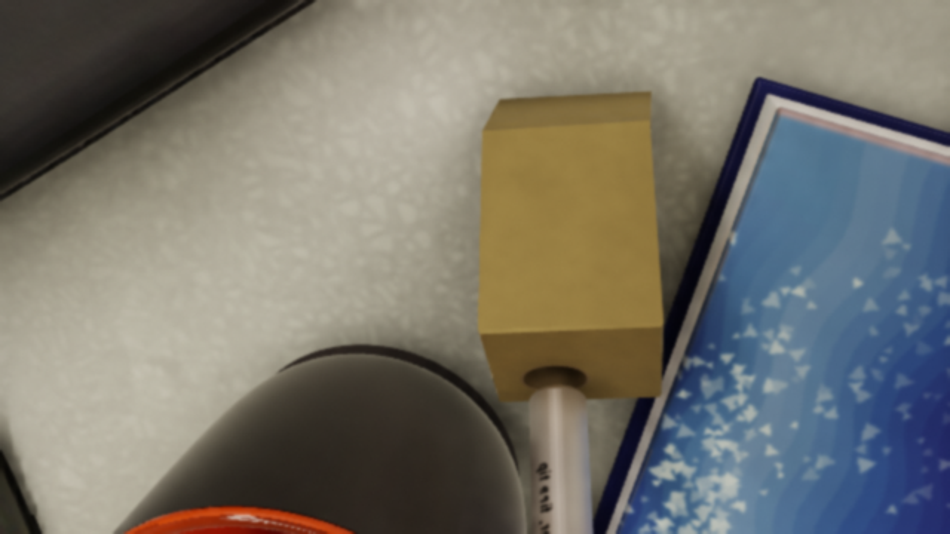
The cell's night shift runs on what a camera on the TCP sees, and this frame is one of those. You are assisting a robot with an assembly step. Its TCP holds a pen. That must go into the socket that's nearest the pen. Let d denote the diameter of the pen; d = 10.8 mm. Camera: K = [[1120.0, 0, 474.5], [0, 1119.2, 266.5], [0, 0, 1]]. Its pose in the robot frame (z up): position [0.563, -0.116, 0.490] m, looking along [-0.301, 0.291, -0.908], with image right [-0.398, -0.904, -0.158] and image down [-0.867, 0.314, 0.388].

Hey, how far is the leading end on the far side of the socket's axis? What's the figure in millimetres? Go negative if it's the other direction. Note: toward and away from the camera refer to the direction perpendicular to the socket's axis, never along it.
0.3
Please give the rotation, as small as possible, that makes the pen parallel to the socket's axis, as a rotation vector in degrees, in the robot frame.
[-3, -5, -1]
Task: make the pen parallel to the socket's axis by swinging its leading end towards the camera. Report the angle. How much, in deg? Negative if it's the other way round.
6.1
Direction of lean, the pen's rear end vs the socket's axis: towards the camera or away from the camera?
Towards
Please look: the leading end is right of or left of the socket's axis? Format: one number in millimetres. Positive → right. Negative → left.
0.4
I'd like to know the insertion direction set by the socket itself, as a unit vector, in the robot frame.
[0.60, -0.15, -0.78]
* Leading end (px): (557, 396)
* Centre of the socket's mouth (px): (555, 379)
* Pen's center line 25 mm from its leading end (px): (562, 521)
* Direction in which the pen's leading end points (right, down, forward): [0.01, -0.82, 0.58]
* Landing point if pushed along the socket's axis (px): (557, 379)
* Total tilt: 6.2 deg
